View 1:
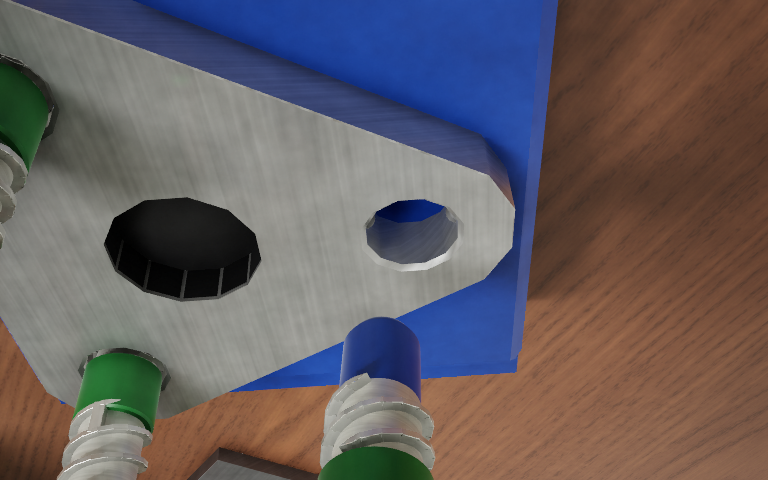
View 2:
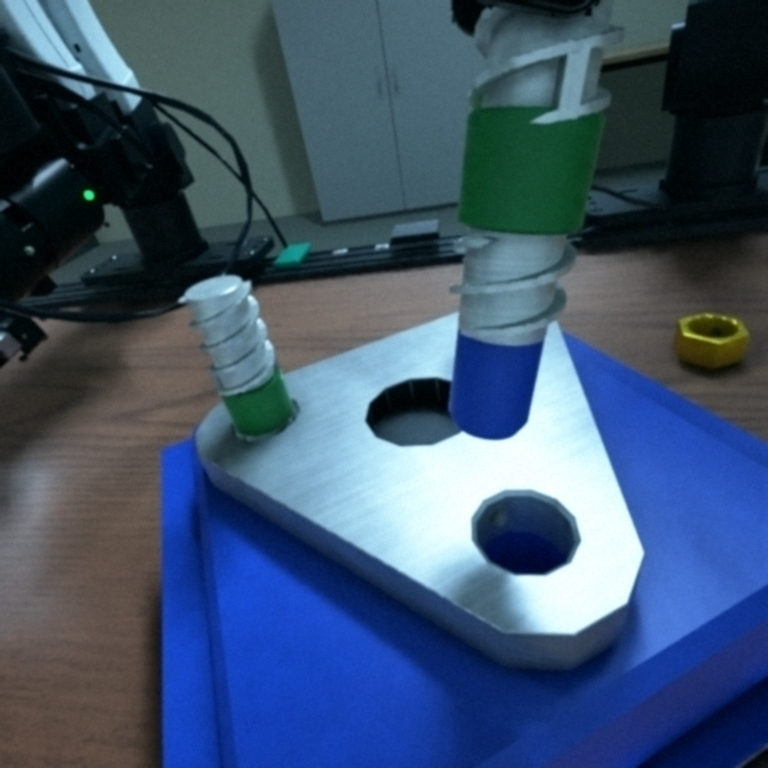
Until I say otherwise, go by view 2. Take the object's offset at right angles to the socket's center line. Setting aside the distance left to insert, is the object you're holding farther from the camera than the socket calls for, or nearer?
Farther
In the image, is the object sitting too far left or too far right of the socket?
Left
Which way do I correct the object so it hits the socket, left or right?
right
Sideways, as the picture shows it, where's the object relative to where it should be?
Too far left
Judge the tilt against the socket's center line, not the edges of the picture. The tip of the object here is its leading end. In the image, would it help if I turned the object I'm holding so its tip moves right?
Yes
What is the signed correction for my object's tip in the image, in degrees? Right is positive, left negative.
9.8°
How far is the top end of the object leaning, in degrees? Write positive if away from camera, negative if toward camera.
+10.5°
